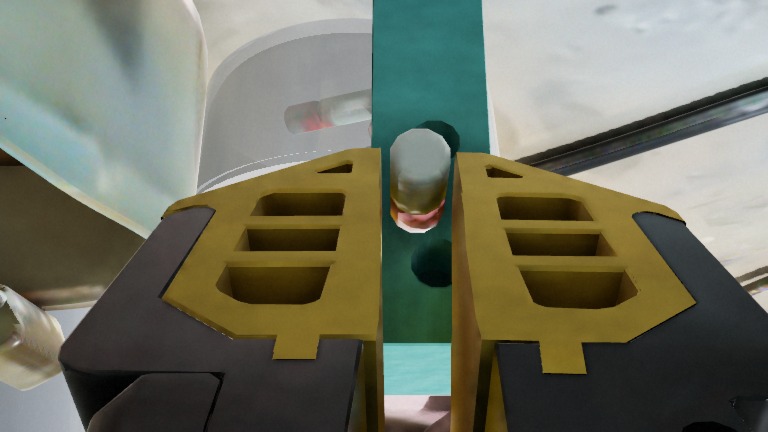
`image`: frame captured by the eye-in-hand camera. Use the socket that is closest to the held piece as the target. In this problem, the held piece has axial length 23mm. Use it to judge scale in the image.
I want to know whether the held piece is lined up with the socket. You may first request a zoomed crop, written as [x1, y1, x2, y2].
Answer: [270, 100, 540, 370]
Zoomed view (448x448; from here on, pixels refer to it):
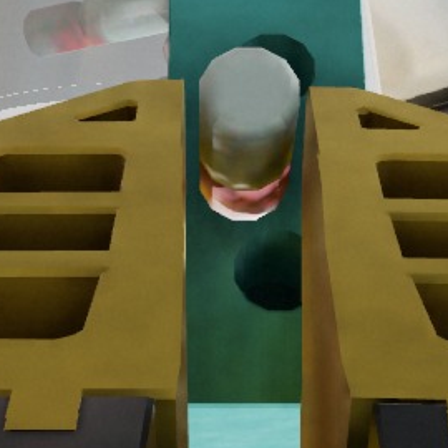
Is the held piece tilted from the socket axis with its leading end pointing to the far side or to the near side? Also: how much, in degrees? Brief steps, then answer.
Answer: Leading end at (243, 182)
20 mm back along its center line: (248, 100)
If it were straight, that would be at (249, 75)
The difference has a component of 24.2 px to the near side
At about 10.53 px/mm, that's 24.2 / 10.53 = 2.3 mm
Its rear end leans asin(2.3 / 20) = 7° that way, so its leading end points to the far side
So: 7° to the far side
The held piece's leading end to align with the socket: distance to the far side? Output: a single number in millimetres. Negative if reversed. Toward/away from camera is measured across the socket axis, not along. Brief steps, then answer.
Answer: Leading end at (243, 182), socket at (278, 270)
Gap along the axis ≈ 10.1 mm
Pushed straight in, it lands at (240, 227)
Its miss has a component of 38.9 px to the far side
Scale that way ≈ 9.17 px/mm
Offset = 38.9 / 9.17 = 4.2 mm
So: -4.2
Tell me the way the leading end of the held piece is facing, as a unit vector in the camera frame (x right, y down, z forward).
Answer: [0.01, 0.33, 0.94]
